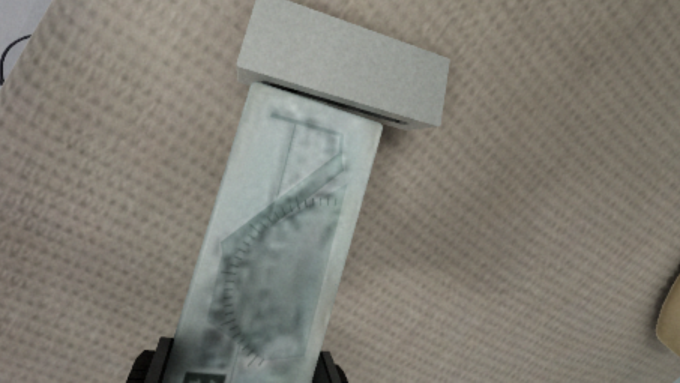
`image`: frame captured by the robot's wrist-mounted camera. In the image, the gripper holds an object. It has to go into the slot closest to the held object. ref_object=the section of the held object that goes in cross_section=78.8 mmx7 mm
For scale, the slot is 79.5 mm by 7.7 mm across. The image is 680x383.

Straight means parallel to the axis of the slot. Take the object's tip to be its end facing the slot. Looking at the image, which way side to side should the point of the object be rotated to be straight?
Left

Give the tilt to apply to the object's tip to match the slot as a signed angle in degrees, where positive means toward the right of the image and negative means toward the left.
-3.9°

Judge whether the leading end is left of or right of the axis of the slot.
Left

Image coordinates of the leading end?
x=321, y=103

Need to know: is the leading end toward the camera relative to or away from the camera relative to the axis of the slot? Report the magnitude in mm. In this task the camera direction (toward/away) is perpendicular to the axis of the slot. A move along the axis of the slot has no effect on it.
Unclear from this view: somewhere between 8 mm toward and 7 mm away. A closer look or another angle would help.

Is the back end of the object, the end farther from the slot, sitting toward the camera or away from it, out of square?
Away from it

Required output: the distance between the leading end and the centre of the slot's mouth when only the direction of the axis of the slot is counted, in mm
3

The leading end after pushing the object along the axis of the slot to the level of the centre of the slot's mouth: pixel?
x=322, y=99

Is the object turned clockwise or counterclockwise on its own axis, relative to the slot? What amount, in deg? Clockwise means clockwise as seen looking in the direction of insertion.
2.4° clockwise

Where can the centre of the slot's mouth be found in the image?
x=338, y=104
